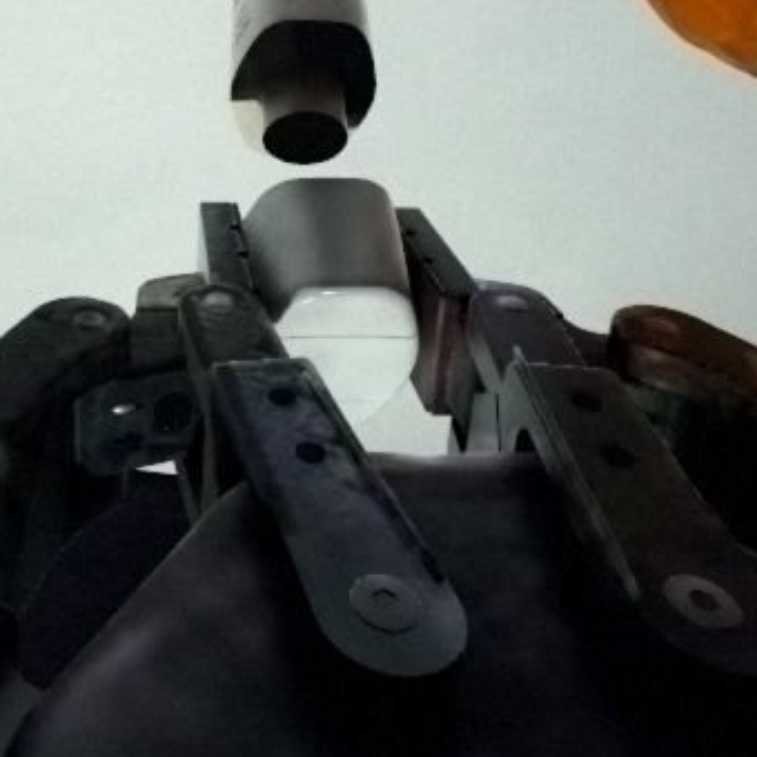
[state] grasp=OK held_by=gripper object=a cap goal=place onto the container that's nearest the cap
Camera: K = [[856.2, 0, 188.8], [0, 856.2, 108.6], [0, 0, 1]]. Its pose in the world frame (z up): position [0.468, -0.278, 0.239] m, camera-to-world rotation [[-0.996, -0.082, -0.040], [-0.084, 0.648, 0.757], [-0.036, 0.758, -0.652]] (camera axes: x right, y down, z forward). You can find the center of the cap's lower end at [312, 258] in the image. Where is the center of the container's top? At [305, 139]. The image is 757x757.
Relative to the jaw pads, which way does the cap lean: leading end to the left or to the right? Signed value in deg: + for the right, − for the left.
0

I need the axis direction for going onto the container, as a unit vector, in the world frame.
[0.00, 0.00, -1.00]

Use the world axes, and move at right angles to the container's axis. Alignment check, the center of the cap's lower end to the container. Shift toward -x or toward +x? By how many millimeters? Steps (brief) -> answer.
Move to the right ≈ 0.1 mm, along [-0.97, -0.23, 0.00]
Move away from the viewer ≈ 2.6 mm, along [-0.23, 0.97, 0.00]
x: 0.1 × -0.97 + 2.6 × -0.23 = -0.7 mm
Final answer: 0.7 mm -x

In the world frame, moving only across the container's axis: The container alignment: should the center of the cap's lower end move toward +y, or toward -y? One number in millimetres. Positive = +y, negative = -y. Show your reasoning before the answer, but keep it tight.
Move to the right ≈ 0.1 mm, along [-0.97, -0.23, 0.00]
Move away from the viewer ≈ 2.6 mm, along [-0.23, 0.97, 0.00]
y: 0.1 × -0.23 + 2.6 × 0.97 = 2.5 mm
Final answer: 2.5

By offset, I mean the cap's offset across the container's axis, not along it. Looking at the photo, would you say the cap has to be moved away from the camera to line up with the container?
Yes

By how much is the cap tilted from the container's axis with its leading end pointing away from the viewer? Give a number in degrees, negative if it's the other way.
5

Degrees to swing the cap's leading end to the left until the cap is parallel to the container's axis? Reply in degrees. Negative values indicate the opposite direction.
-4

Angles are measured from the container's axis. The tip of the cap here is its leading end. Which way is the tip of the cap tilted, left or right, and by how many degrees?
Left, 4 degrees

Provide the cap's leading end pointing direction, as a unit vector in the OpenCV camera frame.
[-0.03, -0.69, 0.72]

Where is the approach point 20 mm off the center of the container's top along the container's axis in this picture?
[310, 218]

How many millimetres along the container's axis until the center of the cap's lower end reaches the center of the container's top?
30.6 mm

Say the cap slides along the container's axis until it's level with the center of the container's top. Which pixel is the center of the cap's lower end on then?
[304, 131]

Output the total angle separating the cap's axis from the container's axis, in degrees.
7
